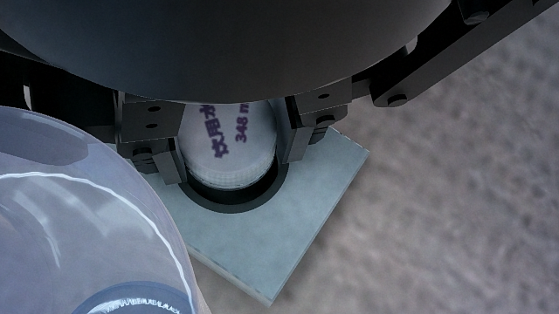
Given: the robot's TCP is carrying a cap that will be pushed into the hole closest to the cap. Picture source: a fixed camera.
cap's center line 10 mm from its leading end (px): [228, 135]
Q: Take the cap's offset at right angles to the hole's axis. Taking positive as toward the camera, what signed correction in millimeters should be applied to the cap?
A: +2.9 mm
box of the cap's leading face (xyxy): [179, 97, 276, 190]
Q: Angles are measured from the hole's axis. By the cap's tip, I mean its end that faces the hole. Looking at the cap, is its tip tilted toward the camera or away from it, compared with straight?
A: away
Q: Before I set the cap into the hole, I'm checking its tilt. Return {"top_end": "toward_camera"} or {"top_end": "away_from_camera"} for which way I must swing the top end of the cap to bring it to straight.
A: {"top_end": "away_from_camera"}
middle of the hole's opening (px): [230, 155]
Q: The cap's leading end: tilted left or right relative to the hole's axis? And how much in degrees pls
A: 0°
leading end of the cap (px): [228, 143]
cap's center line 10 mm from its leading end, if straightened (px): [228, 132]
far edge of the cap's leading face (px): [230, 97]
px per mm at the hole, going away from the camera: 2.9
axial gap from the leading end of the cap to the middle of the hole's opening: 3.9 mm
